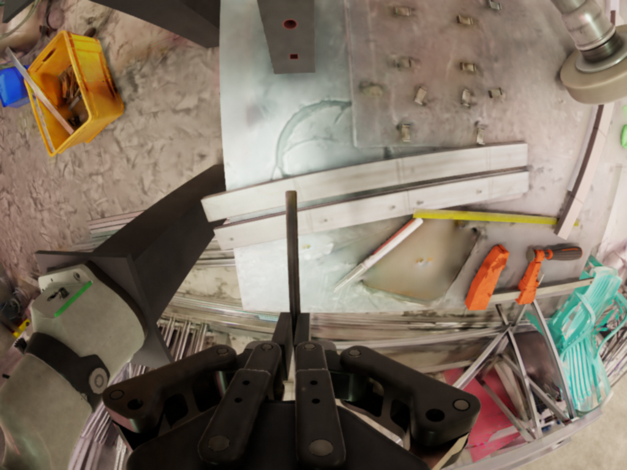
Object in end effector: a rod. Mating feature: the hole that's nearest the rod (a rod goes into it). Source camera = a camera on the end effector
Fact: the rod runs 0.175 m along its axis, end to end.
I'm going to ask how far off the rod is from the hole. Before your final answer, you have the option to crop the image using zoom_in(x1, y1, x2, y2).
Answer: zoom_in(70, 0, 430, 360)
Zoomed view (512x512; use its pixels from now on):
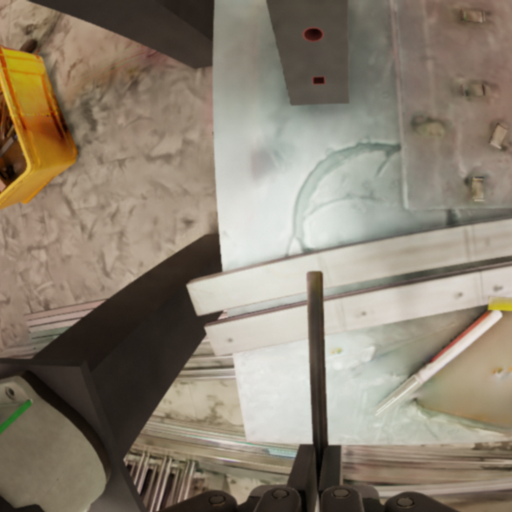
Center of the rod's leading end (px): (314, 271)
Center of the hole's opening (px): (313, 34)
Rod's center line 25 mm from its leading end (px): (316, 338)
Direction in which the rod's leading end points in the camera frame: [-0.02, -0.99, -0.12]
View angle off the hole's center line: 43°
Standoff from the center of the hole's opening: 112.2 mm
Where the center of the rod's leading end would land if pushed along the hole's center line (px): (319, 45)
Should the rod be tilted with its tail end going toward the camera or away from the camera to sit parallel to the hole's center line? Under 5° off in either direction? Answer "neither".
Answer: Toward
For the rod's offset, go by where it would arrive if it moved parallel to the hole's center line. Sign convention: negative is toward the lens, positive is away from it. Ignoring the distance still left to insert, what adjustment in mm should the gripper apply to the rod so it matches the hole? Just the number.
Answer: -7.6
